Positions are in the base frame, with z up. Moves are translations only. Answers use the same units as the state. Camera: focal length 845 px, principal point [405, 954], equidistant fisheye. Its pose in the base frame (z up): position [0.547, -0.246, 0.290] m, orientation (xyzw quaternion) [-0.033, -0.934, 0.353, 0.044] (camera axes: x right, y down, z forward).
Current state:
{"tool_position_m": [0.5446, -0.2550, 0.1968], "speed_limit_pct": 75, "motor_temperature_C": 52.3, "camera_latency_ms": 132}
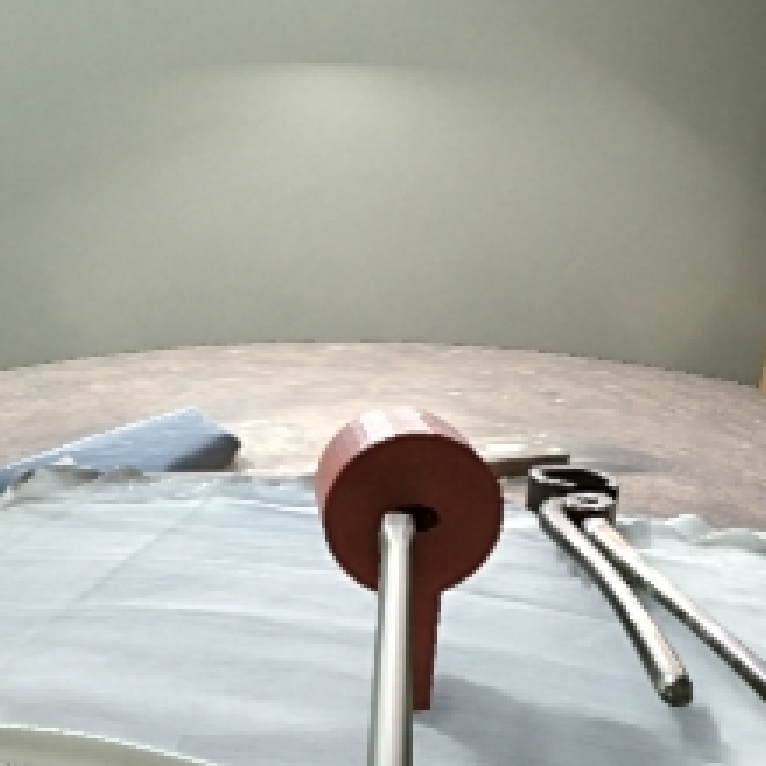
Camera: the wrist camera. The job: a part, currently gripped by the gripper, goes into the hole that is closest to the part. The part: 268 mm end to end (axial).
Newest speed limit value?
75%

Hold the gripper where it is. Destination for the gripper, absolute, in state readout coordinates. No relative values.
[0.5446, -0.2550, 0.1968]
